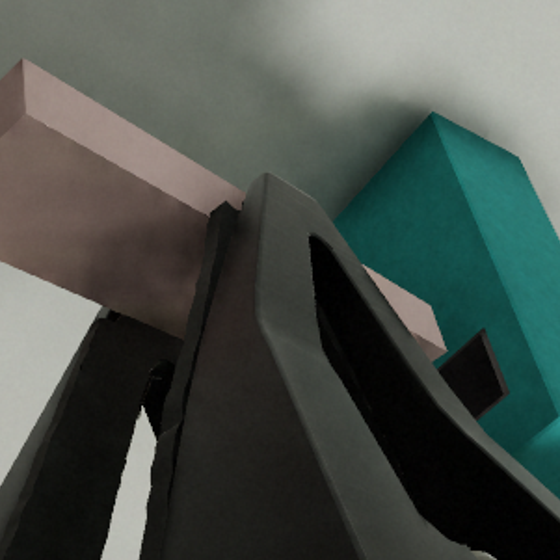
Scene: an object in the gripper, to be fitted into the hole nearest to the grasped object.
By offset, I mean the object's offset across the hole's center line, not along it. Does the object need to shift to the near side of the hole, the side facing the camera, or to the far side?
far
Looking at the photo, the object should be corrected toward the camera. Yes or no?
No
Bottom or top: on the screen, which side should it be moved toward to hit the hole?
bottom
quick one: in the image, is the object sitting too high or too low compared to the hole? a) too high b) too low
a
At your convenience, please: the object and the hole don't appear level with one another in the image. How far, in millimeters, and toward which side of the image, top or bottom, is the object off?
Toward the top, 4.0 mm
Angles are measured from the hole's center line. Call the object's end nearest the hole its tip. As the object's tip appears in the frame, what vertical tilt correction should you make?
Tip tilted up
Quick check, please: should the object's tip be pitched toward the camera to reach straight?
Yes
